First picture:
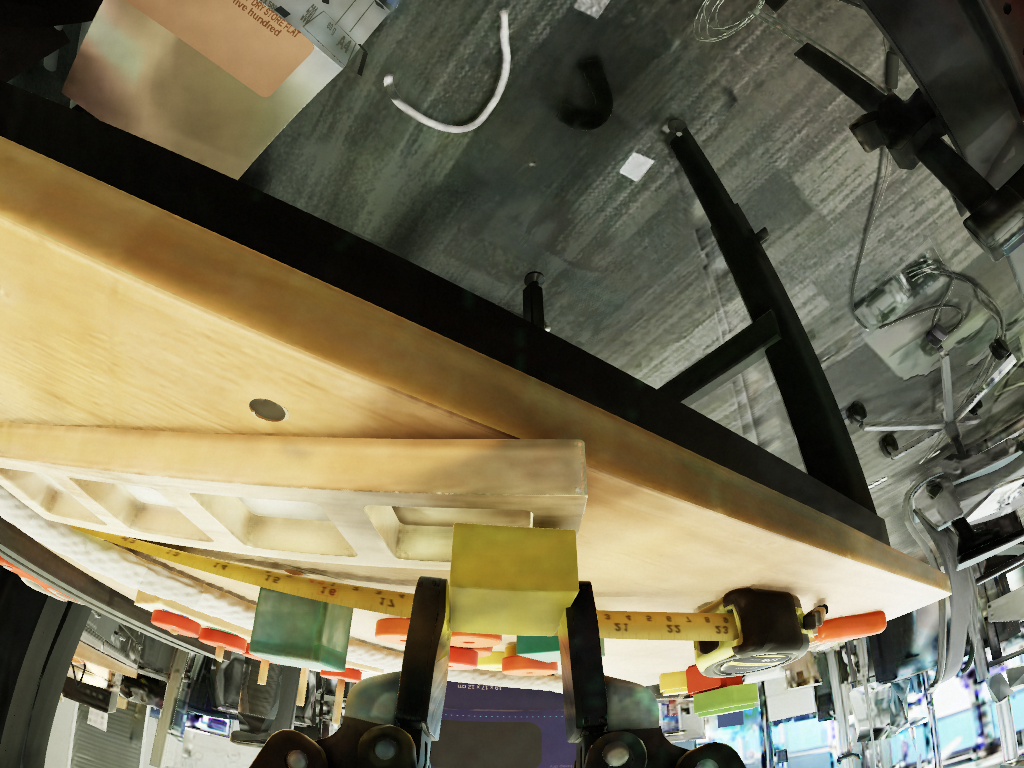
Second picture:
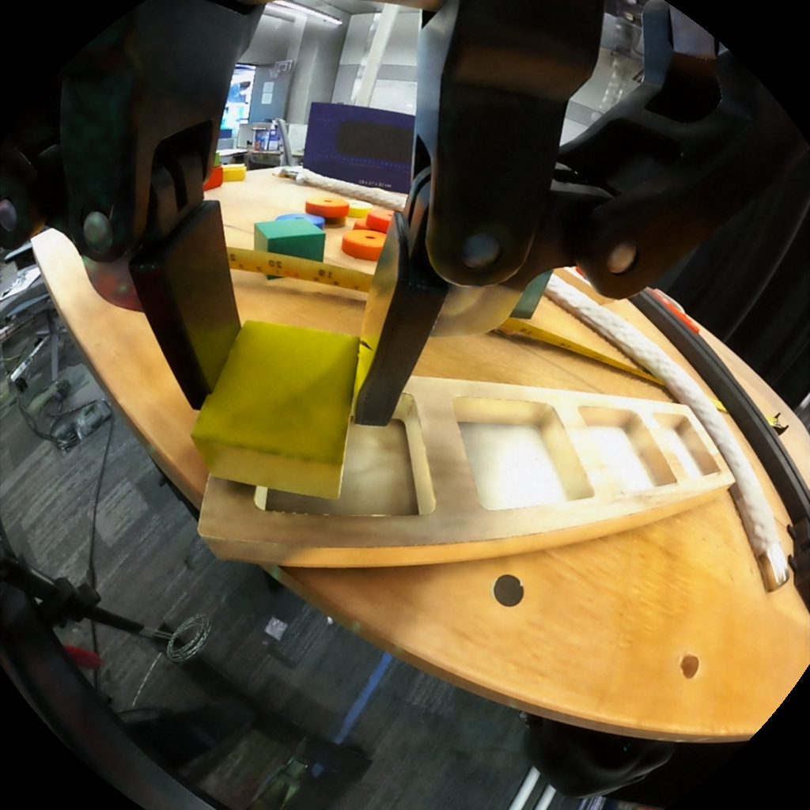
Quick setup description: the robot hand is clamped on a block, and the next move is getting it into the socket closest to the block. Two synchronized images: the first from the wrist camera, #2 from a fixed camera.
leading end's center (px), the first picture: (508, 556)
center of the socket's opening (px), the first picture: (454, 538)
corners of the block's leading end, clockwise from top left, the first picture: (453, 521), (576, 528), (552, 583), (452, 578)
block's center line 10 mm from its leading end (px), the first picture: (508, 592)
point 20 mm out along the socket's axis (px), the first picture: (450, 613)
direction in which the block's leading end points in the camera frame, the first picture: [0.01, -0.70, 0.71]
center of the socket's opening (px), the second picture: (345, 443)
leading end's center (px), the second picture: (288, 425)
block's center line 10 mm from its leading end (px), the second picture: (284, 398)
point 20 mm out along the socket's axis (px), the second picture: (353, 381)
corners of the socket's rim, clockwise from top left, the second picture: (276, 383), (414, 392), (437, 515), (253, 511)
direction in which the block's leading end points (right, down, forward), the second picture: [-0.22, 0.60, 0.77]
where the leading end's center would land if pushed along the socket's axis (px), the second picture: (289, 437)
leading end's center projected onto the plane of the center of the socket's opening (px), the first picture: (508, 539)
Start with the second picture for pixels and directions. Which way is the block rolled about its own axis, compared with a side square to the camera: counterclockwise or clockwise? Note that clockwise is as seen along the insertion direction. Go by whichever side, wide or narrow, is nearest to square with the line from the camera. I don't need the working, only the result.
clockwise
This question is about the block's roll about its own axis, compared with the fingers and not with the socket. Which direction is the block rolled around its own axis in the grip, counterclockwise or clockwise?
clockwise
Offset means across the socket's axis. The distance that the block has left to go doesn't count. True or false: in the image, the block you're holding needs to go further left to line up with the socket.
False
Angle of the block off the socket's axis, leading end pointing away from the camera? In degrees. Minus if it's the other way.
+7
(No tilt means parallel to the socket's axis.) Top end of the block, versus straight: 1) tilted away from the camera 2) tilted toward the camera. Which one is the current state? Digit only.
2
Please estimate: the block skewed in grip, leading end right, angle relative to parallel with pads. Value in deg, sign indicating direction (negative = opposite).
+1
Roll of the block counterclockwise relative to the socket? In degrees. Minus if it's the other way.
-7
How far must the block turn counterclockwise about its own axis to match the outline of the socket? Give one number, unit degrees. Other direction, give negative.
+7
